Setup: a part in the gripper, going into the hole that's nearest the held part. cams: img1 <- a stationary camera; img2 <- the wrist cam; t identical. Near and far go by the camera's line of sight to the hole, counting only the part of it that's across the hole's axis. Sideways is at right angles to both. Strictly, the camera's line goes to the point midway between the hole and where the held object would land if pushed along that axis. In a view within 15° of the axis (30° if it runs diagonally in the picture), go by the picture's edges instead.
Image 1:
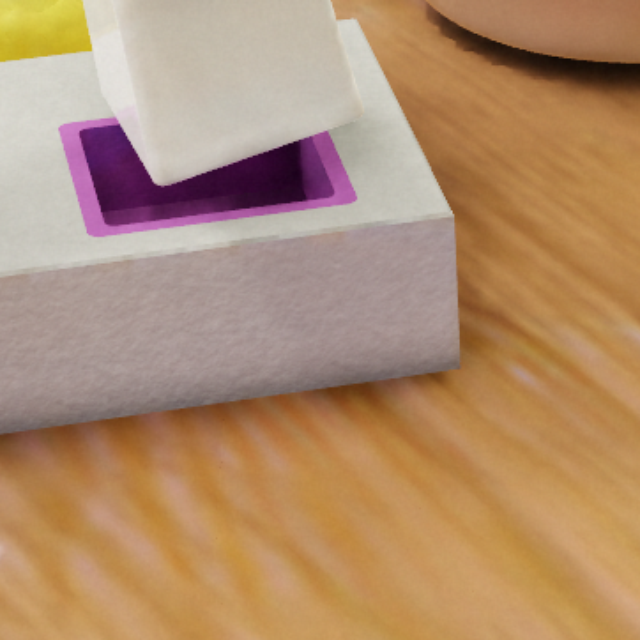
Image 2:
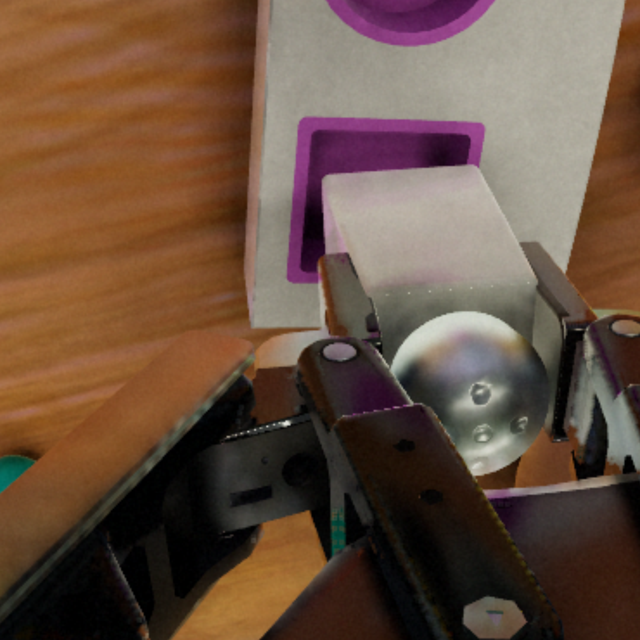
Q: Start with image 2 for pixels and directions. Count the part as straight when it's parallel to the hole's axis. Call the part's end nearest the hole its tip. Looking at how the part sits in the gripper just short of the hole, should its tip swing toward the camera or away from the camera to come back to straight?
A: Its tip should swing 10° toward the camera.
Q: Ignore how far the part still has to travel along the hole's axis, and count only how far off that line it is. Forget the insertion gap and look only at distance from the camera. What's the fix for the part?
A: Move it toward the camera.
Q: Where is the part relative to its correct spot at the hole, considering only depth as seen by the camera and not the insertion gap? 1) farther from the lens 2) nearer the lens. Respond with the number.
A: 1
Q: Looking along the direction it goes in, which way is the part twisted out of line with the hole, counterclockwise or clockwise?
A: It's twisted 7° counterclockwise out of line.
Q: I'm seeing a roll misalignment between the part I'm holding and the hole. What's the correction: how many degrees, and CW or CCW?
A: 7° CW
